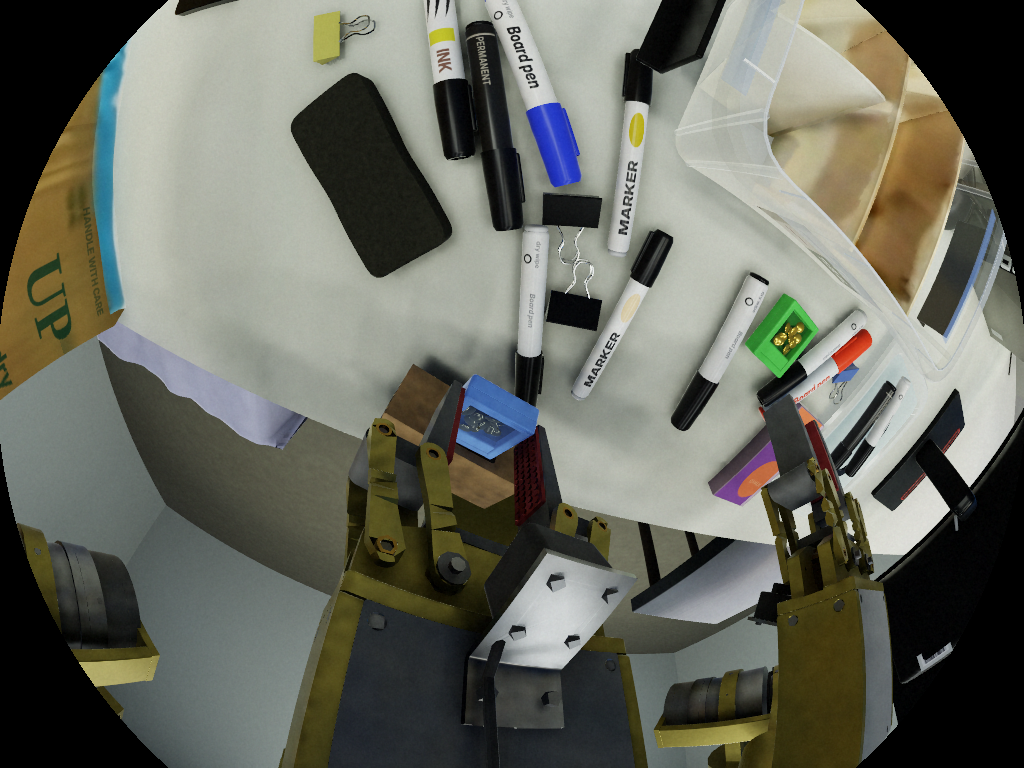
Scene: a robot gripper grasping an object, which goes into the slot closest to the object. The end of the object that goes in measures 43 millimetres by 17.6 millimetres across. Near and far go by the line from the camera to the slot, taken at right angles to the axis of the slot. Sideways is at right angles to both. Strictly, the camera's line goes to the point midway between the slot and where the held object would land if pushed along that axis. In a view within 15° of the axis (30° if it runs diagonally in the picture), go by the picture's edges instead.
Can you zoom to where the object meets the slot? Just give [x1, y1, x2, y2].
[390, 350, 540, 500]
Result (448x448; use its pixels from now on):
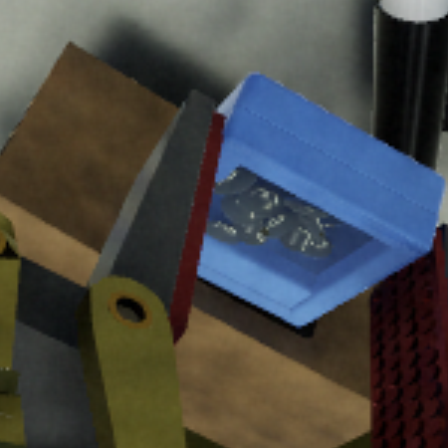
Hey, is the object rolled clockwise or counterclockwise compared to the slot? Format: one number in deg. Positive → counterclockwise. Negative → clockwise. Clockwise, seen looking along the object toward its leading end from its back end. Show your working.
Across its leading end, its midline runs from [139, 208] to [310, 297]
Matched to the slot, that would run from [140, 206] to [310, 299]
So it's rolled about 1° counterclockwise
So: 1
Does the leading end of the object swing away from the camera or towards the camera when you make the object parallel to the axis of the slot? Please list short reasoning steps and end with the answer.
Leading end at [226, 254]
50 mm back along its center line: [333, 167]
If it were straight, that would be at [351, 143]
The difference has a component of 27.6 px towards the camera
At about 3.87 px/mm, that's 27.6 / 3.87 = 7.1 mm
Its back end leans asin(7.1 / 50) = 8° that way, so its leading end points away from the camera
So: towards
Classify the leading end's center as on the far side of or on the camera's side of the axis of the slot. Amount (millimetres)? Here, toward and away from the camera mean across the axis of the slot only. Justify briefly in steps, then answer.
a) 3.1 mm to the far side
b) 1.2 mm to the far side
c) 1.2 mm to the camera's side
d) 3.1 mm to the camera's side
Leading end at [226, 254], slot at [238, 261]
Gap along the axis ≈ 2.7 mm
Pushed straight in, it lands at [221, 259]
Its miss has a component of 11.1 px towards the camera
Scale that way ≈ 3.6 px/mm
Offset = 11.1 / 3.6 = 3.1 mm
So: d
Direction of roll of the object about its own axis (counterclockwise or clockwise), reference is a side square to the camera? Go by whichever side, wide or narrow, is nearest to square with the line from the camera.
counterclockwise
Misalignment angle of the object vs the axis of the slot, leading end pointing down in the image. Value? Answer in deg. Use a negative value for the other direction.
-1
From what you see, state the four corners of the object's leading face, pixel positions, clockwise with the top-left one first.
[154, 177], [321, 265], [300, 330], [125, 241]
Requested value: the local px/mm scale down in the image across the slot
4.5
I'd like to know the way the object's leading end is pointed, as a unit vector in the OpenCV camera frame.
[-0.49, 0.43, 0.76]
